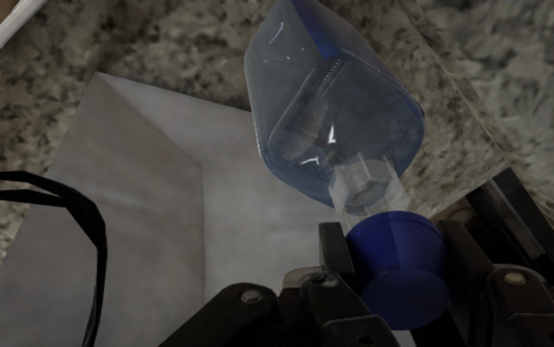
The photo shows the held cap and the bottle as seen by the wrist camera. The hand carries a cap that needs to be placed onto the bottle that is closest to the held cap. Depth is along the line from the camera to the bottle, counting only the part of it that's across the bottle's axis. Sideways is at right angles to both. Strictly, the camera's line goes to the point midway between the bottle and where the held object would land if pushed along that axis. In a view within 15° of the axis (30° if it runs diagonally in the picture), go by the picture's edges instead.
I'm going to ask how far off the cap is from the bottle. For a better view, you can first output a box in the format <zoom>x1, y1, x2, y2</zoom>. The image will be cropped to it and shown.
<zoom>290, 107, 530, 347</zoom>
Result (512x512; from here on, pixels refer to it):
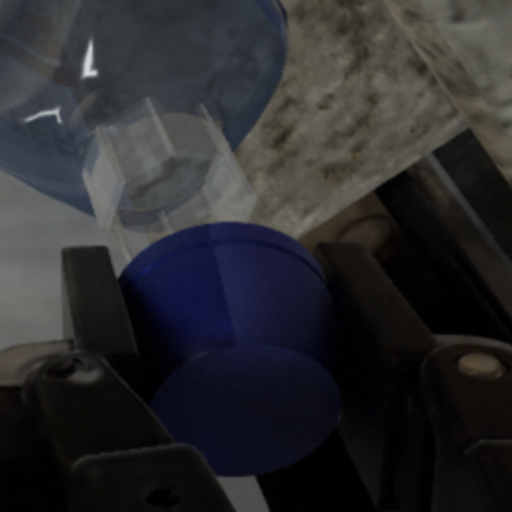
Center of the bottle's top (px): [179, 214]
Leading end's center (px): [215, 302]
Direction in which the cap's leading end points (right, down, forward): [0.01, -0.56, 0.83]
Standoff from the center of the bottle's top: 2.33 cm
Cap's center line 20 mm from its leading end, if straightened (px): [259, 401]
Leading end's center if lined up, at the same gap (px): [220, 306]
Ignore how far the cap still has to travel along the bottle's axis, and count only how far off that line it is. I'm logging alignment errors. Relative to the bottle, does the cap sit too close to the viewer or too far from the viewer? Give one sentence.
It sits too close to the viewer.
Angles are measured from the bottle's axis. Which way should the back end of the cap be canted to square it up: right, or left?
It should be canted right.
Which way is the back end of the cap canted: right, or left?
It's canted left.
